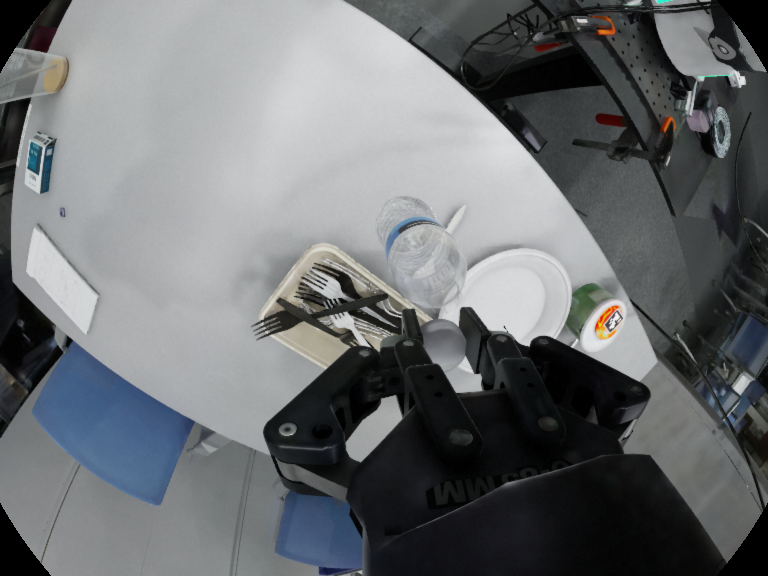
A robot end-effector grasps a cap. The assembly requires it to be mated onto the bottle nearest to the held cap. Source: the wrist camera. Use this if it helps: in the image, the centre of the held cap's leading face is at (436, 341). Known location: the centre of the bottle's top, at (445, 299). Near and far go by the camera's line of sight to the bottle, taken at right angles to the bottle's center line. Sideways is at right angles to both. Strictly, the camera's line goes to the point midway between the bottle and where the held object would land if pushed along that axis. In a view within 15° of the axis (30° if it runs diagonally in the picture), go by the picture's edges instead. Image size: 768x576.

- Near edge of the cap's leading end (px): (427, 320)

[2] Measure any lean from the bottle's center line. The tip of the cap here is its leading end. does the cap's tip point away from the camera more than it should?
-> yes

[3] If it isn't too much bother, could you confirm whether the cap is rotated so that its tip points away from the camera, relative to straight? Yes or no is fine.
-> Yes
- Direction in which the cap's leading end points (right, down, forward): [-0.05, -0.36, 0.93]
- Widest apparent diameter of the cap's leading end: 52 px
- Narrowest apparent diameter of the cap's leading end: 43 px
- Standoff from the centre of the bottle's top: 35.8 mm
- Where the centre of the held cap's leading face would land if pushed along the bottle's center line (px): (424, 308)
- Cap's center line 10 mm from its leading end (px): (440, 350)

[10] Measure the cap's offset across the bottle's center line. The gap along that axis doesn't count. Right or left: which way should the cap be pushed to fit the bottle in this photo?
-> It should be pushed to the right.

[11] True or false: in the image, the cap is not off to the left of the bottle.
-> False
